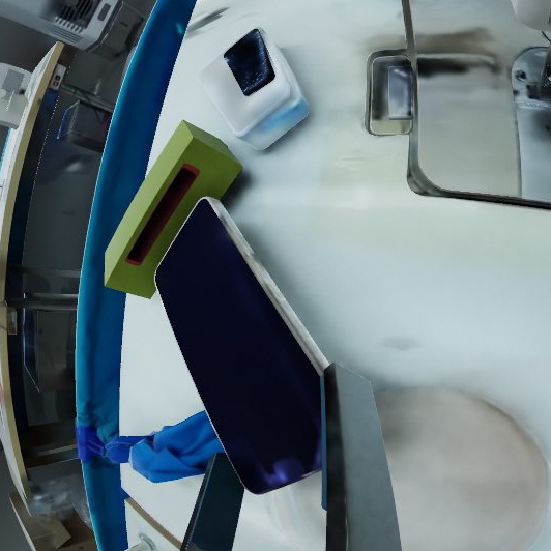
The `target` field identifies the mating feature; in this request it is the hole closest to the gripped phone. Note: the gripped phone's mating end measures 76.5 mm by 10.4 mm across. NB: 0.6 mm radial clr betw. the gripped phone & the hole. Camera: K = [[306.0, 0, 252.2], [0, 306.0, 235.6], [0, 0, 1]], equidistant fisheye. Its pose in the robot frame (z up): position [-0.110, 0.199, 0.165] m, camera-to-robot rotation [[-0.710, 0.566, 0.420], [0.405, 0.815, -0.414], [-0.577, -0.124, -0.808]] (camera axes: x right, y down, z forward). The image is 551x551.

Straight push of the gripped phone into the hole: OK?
Not yet. Tilt the gripped phone's tail end 6° to the left and 8° toward the viewer, pivoting on its leading end. Roll it 3° clockwise, as seen from its tail end. Move the gripped phone 11 mm to the left and 13 mm toward the viewer. Then slide it straight in.

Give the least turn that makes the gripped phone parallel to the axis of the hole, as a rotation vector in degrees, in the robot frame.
[10, 2, 2]

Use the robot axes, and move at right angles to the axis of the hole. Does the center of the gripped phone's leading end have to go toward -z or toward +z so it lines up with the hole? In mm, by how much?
+z, 16 mm

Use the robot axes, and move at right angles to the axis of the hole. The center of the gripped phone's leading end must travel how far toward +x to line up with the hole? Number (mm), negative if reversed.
-1

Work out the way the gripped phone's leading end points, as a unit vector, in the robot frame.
[0.21, -0.97, -0.16]

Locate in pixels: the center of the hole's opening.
[159, 219]

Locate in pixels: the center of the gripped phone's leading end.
[181, 237]

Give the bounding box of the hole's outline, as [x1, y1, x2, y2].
[126, 166, 198, 263]

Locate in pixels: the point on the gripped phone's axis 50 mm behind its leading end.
[208, 295]

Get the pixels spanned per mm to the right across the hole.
1.5

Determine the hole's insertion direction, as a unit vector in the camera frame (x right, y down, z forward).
[-0.35, -0.58, 0.74]

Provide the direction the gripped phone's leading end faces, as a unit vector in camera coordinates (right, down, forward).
[-0.45, -0.65, 0.61]

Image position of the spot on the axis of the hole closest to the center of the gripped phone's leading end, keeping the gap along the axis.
[160, 225]

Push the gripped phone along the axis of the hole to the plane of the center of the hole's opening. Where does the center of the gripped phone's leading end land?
[179, 230]
